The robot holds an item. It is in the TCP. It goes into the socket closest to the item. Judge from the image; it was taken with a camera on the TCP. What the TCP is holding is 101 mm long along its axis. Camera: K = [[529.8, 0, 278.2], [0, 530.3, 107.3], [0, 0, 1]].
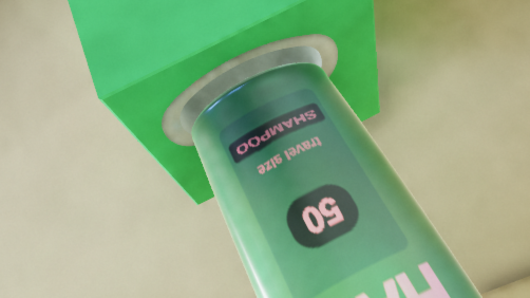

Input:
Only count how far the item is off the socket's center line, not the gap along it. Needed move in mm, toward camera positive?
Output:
-5.0 mm
